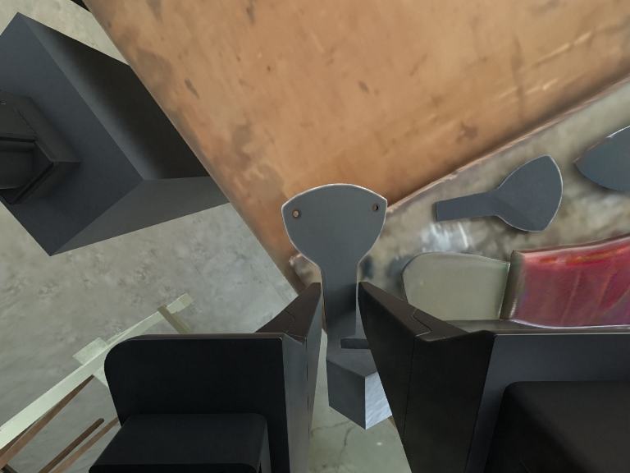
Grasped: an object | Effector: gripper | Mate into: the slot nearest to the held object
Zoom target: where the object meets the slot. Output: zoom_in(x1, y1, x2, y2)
zoom_in(220, 190, 410, 380)
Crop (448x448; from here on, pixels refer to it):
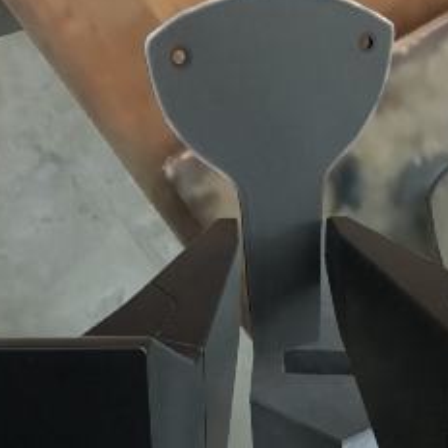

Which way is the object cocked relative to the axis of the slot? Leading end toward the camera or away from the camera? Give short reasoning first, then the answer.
Leading end at [287, 349]
50 mm back along its center line: [277, 112]
If it were straight, that would be at [277, 118]
The difference has a component of 6.3 px away from the camera
At about 1.58 px/mm, that's 6.3 / 1.58 = 4.0 mm
Its rear end leans asin(4.0 / 50) = 5° that way, so its leading end points toward the camera
So: toward

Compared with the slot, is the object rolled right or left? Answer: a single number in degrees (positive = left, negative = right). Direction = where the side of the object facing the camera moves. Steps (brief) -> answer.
Across its leading end, its midline runs from [254, 356] to [318, 341]
Matched to the slot, that would run from [252, 348] to [322, 349]
So it's rolled about 23° right
So: -23

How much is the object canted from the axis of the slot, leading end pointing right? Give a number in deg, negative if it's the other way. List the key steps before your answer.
Leading end at [287, 349]
50 mm back along its center line: [277, 112]
If it were straight, that would be at [277, 118]
The difference has a component of 0.6 px left
At about 5.42 px/mm, that's 0.6 / 5.42 = 0.1 mm
Its rear end leans asin(0.1 / 50) = 0° that way
So: 0

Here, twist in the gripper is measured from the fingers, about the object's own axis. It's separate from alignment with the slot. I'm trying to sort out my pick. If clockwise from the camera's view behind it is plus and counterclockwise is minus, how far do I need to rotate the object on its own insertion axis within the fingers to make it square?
16°

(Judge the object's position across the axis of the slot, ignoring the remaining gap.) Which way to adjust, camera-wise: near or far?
Far.
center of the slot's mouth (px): [333, 362]
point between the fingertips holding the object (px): [274, 242]
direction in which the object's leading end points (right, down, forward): [0.06, 0.98, 0.20]
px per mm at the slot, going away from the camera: 3.4
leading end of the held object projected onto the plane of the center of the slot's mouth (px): [287, 370]
